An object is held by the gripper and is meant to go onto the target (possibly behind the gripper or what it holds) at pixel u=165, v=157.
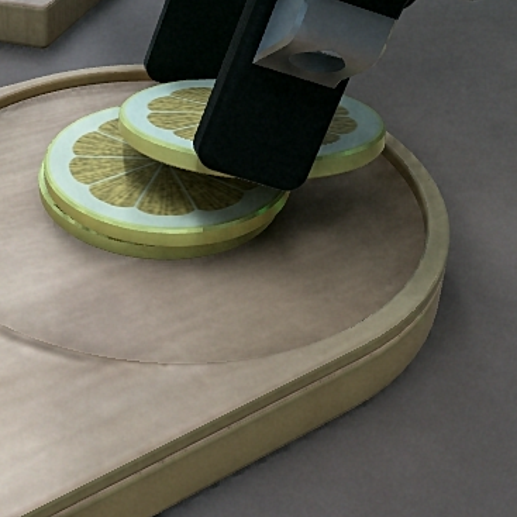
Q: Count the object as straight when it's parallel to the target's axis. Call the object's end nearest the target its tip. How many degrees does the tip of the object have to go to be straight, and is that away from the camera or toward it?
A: 10°, away from the camera
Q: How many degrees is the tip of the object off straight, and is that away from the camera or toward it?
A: 10°, toward the camera
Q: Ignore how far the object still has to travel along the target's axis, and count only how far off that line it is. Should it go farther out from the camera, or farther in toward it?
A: Farther out from the camera, 2.6 mm.
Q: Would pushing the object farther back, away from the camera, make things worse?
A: No
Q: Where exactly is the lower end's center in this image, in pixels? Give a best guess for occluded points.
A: [247, 130]
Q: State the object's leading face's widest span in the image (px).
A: 266 px
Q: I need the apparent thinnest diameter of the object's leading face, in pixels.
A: 86 px
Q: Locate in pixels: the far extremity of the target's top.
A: [173, 101]
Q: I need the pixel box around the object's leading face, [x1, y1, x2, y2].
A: [119, 93, 384, 180]
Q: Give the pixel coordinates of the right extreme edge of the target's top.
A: [293, 166]
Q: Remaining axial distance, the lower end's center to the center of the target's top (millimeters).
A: 10.0 mm
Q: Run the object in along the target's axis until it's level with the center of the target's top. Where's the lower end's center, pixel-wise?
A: [244, 168]
